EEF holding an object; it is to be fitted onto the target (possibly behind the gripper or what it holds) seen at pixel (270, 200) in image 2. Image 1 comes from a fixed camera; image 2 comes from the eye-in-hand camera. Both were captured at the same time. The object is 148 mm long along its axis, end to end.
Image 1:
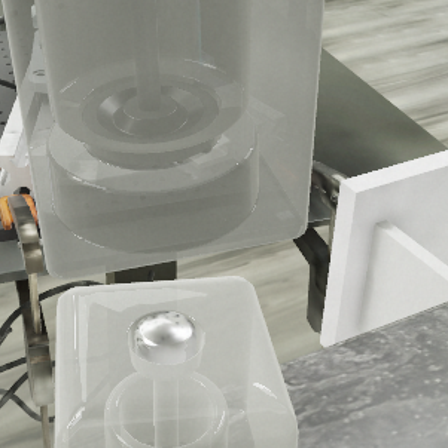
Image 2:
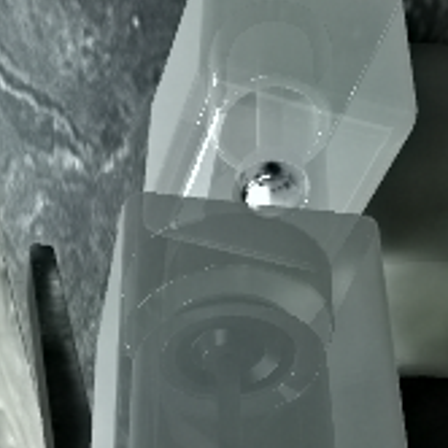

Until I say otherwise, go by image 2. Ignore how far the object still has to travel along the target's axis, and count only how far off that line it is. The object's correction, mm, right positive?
9.0 mm
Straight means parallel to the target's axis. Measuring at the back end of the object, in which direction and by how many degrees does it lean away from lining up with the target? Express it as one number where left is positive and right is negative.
-2°
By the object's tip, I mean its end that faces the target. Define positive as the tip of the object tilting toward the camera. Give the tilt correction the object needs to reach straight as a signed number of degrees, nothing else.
-3
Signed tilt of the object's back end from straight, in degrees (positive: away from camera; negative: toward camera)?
+3°
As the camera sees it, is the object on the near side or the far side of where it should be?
the near side
